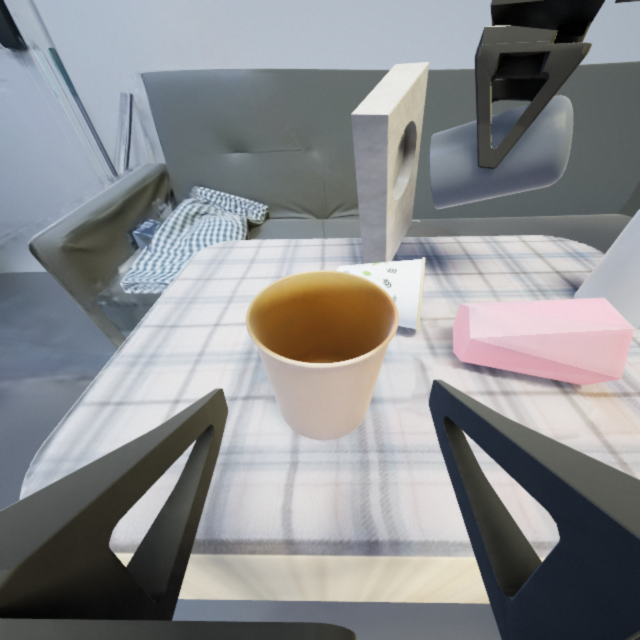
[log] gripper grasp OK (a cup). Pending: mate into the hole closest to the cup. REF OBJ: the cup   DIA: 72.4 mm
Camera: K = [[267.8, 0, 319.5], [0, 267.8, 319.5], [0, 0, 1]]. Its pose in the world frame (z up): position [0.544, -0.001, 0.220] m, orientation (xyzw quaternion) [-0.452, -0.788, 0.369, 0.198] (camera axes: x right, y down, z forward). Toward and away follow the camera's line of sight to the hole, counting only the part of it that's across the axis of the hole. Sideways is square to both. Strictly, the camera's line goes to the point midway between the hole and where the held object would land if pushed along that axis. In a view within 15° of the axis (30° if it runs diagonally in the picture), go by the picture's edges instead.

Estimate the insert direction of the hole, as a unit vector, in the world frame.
[0.00, -1.00, 0.00]

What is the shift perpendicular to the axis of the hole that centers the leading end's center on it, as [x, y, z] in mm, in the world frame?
[7.8, 0.0, 8.7]

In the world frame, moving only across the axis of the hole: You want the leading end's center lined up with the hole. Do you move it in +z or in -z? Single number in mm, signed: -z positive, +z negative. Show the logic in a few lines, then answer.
Move down in the image ≈ -7.0 mm, along [0.19, 0.00, -0.98]
Move away from the camera ≈ -9.4 mm, along [-0.98, 0.00, -0.19]
z: -7.0 × -0.98 + -9.4 × -0.19 = 8.6 mm
So: -8.6

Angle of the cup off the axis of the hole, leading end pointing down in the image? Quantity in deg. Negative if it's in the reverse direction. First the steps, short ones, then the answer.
Leading end at (436, 173)
50 mm back along its center line: (491, 159)
If it were straight, that would be at (487, 178)
The difference has a component of 20.2 px up in the image
At about 1.24 px/mm, that's 20.2 / 1.24 = 16.3 mm
Its tail end leans asin(16.3 / 50) = 19° that way, so its leading end points down in the image
So: 19

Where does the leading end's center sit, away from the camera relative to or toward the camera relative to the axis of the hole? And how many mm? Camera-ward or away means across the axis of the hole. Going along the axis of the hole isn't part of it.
Can't tell exactly from this view: probably between 2.0 mm away and 19.0 mm away. I'd look again from closer, or from another side.

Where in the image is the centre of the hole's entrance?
(404, 163)

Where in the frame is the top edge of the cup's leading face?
(434, 134)

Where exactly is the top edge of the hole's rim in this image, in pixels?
(413, 121)

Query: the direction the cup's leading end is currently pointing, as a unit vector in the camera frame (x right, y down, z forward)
[-0.84, -0.02, 0.54]

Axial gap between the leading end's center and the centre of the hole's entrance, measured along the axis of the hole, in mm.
33.1 mm

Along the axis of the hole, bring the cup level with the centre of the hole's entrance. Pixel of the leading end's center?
(405, 170)

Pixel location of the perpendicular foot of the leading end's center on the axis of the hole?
(436, 165)
